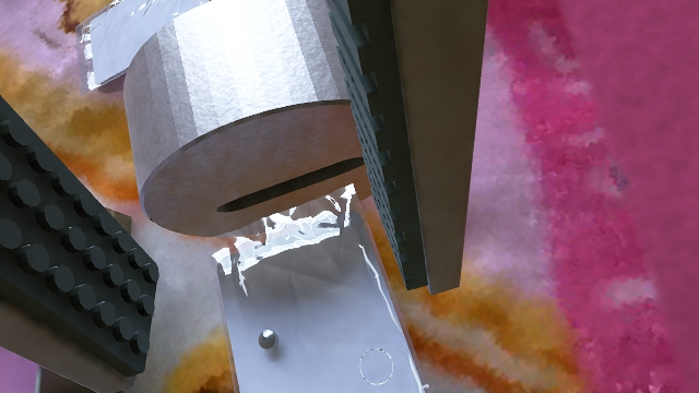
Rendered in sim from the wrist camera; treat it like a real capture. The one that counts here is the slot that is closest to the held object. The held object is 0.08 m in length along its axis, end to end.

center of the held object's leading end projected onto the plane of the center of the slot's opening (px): x=273, y=191
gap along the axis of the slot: 5 mm
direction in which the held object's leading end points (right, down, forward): [-0.30, -0.86, 0.42]
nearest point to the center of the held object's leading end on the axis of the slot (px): x=297, y=205
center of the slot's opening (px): x=292, y=185
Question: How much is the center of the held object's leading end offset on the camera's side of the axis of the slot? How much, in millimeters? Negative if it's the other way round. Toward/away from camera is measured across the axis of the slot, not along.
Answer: 0
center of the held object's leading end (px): x=279, y=211
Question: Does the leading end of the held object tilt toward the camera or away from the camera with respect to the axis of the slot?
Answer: away
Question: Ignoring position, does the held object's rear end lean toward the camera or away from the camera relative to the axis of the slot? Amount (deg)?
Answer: 6 degrees toward
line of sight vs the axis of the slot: 67 degrees
